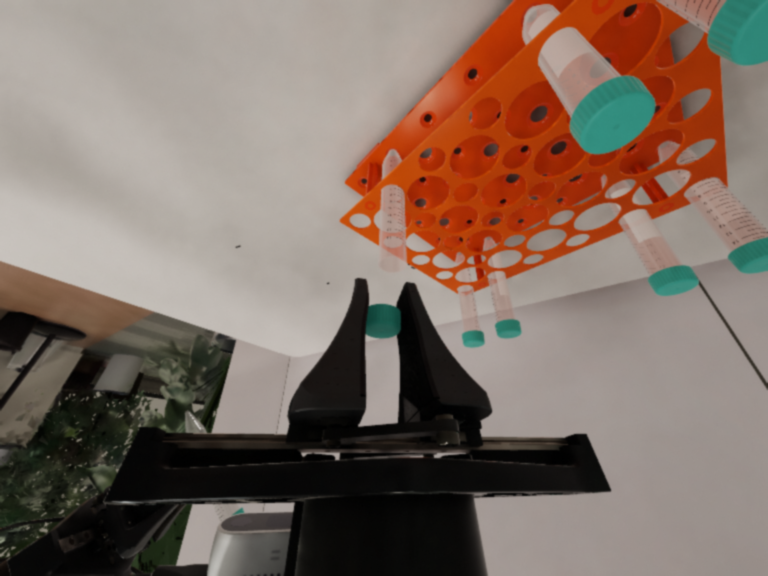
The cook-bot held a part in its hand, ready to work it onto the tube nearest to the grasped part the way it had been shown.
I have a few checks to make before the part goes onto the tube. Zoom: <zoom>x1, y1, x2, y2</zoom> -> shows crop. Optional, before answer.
<zoom>320, 210, 440, 330</zoom>
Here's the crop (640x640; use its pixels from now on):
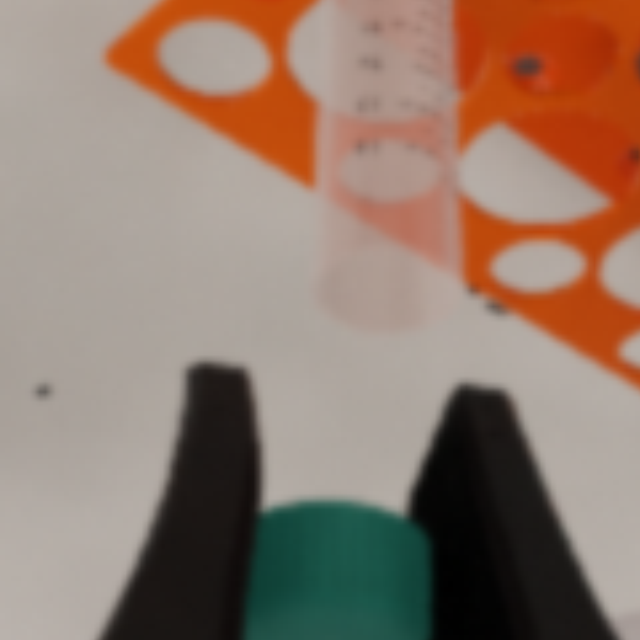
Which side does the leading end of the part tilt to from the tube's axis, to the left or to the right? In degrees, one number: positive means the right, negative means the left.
-1
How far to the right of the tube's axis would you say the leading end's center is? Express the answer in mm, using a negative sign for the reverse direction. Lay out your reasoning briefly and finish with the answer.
Leading end at (328, 552), tube at (386, 292)
Gap along the axis ≈ 29.6 mm
Pushed straight on, it lands at (337, 318)
Its miss has a component of 47.9 px to the left
Scale that way ≈ 8.91 px/mm
Offset = 47.9 / 8.91 = 5.4 mm
So: -5.4
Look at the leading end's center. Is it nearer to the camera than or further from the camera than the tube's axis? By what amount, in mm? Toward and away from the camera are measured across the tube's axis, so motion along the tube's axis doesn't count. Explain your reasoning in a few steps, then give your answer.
Leading end at (328, 552), tube at (386, 292)
Gap along the axis ≈ 29.6 mm
Pushed straight on, it lands at (337, 318)
Its miss has a component of 27.6 px further from the camera
Scale that way ≈ 5.24 px/mm
Offset = 27.6 / 5.24 = 5.3 mm
So: Further, 5.3 mm
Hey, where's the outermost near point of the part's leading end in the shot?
(328, 498)
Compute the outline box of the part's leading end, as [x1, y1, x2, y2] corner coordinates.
[225, 498, 431, 601]
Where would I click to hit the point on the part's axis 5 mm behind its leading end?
(328, 596)
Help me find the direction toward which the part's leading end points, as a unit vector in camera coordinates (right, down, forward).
[0.00, -0.82, 0.57]
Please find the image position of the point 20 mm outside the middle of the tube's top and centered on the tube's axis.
(383, 448)
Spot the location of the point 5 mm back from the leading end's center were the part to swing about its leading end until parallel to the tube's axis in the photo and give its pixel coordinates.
(327, 597)
